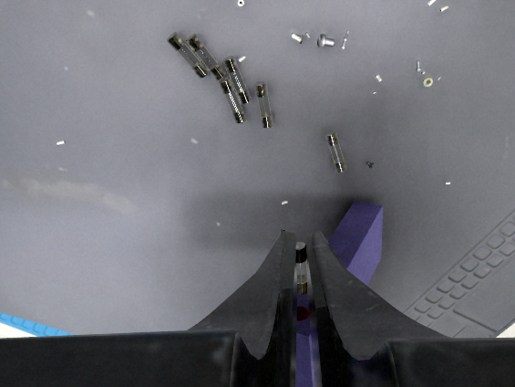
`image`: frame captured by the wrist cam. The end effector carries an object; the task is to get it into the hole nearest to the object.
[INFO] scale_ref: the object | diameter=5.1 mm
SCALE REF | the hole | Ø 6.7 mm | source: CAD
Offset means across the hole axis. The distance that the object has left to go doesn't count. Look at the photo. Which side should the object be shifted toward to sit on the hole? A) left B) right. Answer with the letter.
A

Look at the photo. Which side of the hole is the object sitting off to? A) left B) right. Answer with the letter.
B

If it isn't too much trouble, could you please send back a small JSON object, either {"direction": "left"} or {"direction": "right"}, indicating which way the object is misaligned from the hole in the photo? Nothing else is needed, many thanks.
{"direction": "right"}

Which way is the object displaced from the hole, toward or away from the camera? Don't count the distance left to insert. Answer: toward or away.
away

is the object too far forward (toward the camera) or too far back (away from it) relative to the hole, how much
too far back, 3.1 mm

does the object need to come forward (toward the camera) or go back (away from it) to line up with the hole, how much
forward, 3.1 mm
